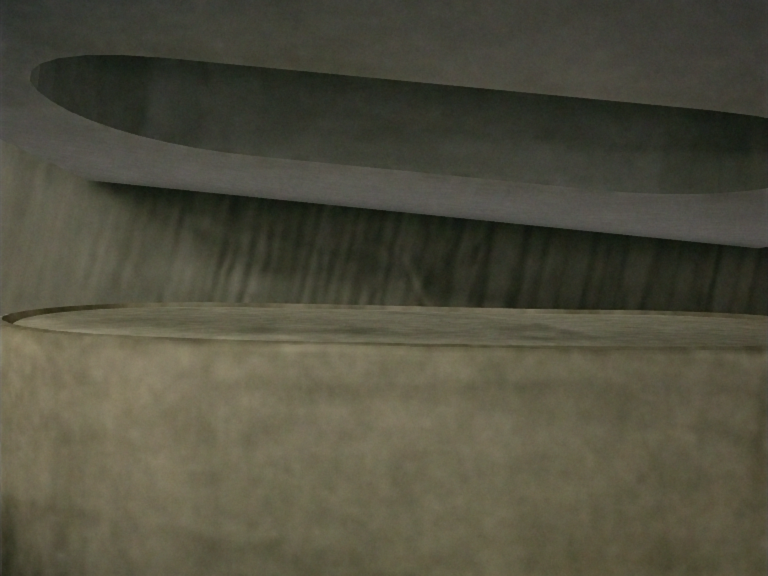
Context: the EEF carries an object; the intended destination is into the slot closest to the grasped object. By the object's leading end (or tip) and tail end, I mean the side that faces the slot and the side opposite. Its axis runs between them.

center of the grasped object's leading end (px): (430, 317)
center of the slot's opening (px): (428, 138)
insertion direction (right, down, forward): [0.11, -0.99, 0.05]
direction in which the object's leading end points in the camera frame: [0.01, -1.00, -0.05]
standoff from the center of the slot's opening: 17.2 mm
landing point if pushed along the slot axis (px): (450, 119)
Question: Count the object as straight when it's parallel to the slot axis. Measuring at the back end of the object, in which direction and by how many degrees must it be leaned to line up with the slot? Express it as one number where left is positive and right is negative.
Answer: +5.0°
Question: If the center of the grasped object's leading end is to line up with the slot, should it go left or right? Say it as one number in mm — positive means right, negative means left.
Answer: -1.9
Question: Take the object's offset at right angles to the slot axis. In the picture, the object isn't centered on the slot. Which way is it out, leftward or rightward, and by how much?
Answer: Rightward, 1.9 mm
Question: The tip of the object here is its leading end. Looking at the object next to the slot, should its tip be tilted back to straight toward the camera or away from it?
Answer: Its tip should be tilted back away from the camera.
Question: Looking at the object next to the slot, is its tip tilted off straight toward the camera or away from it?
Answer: Its tip is tilted off toward the camera.
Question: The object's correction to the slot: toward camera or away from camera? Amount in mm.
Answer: Away from camera, 7.4 mm.
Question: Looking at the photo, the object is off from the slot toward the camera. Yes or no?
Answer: Yes
